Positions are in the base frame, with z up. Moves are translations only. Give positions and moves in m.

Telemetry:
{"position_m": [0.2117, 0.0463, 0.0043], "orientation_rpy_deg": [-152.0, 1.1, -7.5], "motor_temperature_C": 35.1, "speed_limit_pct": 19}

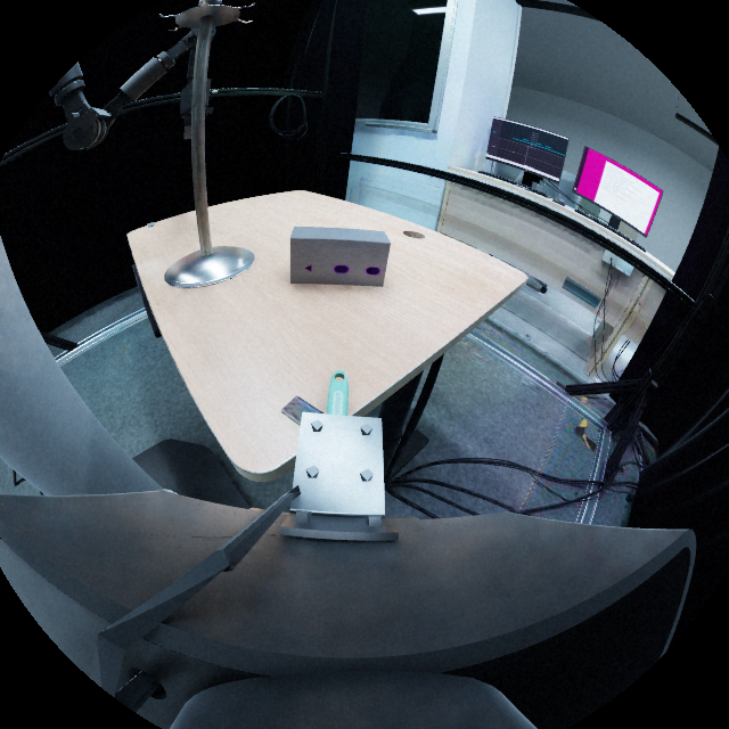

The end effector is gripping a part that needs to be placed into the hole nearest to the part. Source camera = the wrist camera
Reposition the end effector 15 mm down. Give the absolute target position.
[0.2117, 0.0463, -0.0107]
